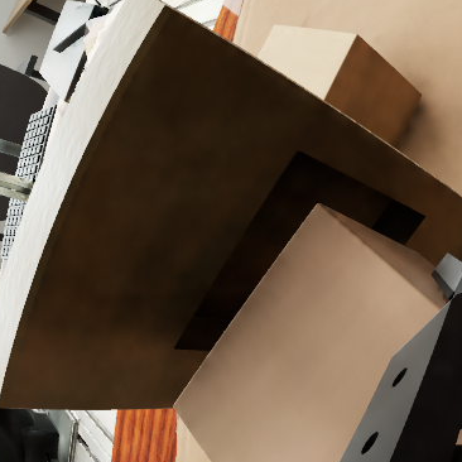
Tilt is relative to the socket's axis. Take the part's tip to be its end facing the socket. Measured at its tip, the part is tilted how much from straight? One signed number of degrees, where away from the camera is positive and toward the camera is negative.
-6°
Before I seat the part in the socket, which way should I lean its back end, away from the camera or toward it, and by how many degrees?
Toward the camera, by 6 degrees.
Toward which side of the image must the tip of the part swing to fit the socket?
Right
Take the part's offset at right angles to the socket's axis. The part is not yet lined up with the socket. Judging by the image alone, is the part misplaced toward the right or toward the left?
Toward the left
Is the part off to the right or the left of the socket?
It's off to the left.
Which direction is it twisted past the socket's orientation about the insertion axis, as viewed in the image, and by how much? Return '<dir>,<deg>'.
clockwise,5
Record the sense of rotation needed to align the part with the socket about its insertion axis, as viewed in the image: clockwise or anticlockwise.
anticlockwise
